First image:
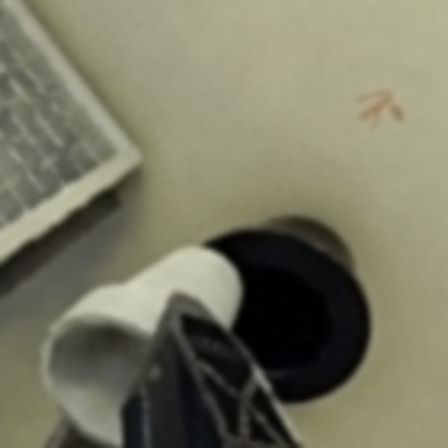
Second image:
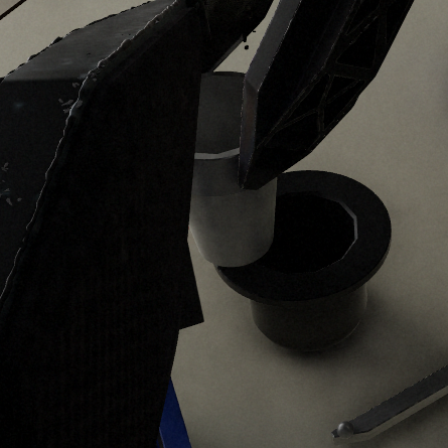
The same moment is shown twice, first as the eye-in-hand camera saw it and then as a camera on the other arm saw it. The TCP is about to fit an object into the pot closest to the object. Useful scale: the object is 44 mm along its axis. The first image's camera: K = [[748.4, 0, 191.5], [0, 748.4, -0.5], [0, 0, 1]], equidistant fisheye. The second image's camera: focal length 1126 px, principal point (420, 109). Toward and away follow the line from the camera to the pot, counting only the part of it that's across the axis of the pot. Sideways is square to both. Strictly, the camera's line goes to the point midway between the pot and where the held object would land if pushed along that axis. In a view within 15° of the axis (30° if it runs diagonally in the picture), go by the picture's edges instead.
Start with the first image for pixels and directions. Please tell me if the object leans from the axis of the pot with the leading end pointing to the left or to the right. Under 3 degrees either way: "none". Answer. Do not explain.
none
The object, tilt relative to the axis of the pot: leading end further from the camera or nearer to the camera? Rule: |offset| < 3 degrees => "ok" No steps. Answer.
ok
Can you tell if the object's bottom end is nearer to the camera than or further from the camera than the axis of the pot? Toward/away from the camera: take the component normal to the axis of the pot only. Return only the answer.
Nearer
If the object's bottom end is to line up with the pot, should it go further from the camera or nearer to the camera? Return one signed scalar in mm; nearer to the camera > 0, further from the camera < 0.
-3.8
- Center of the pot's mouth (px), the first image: (267, 323)
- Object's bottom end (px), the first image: (200, 285)
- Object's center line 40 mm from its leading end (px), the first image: (125, 378)
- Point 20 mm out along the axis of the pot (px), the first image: (242, 366)
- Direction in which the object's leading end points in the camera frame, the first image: [0.36, -0.12, 0.92]
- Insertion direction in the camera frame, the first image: [0.35, -0.10, 0.93]
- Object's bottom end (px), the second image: (235, 239)
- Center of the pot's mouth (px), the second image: (300, 230)
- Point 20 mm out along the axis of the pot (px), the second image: (294, 177)
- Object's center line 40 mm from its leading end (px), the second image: (217, 125)
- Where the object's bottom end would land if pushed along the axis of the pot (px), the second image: (238, 257)
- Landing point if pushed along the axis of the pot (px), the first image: (210, 272)
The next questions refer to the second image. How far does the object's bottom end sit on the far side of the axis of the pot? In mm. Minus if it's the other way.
-6.3
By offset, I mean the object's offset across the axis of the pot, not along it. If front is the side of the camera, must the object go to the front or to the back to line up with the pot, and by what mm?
To the back, 6.3 mm.
